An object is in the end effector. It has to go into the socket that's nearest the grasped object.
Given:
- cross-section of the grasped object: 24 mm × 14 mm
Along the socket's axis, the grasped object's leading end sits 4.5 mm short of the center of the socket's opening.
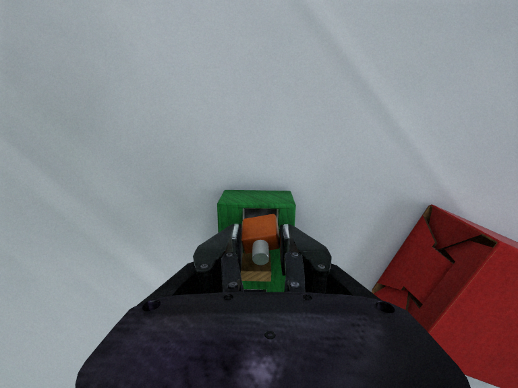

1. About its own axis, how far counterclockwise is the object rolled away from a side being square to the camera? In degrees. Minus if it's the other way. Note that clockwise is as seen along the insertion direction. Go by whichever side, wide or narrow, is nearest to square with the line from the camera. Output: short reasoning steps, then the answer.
Across its leading end, its midline runs from (244, 225) to (276, 219)
Square to the camera, that would run from (244, 222) to (276, 222)
So it's rolled about 11° counterclockwise
Answer: +11
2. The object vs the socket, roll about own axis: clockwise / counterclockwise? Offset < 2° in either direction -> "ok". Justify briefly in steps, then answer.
Across its leading end, its midline runs from (244, 225) to (276, 219)
Matched to the socket, that would run from (244, 222) to (276, 222)
So it's rolled about 12° counterclockwise
Answer: counterclockwise
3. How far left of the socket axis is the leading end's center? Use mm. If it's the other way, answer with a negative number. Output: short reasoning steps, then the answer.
Leading end at (260, 222), socket at (260, 219)
Gap along the axis ≈ 4.5 mm
Pushed straight in, it lands at (260, 220)
Its miss has a component of 0.1 px right
Scale that way ≈ 1.37 px/mm
Offset = 0.1 / 1.37 = 0.1 mm
Answer: -0.1
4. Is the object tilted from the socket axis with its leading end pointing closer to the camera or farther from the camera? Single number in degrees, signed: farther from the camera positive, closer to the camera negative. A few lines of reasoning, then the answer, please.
Leading end at (260, 222)
30 mm back along its center line: (260, 252)
If it were straight, that would be at (259, 242)
The difference has a component of 9.8 px farther from the camera
At about 1.47 px/mm, that's 9.8 / 1.47 = 6.7 mm
Its rear end leans asin(6.7 / 30) = 13° that way, so its leading end points closer to the camera
Answer: -13
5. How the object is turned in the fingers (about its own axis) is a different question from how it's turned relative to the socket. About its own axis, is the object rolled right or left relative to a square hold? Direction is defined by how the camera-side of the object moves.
left
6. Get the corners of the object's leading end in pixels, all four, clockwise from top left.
(242, 218), (274, 212), (277, 227), (246, 232)
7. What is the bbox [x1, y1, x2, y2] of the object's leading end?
[242, 212, 277, 232]
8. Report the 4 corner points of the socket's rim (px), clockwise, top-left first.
(242, 208), (279, 208), (278, 229), (242, 229)
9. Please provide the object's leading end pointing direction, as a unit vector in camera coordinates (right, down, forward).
[0.00, -0.50, 0.87]
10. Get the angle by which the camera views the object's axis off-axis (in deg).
37°
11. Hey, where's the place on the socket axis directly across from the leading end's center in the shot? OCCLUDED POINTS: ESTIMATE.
(260, 221)
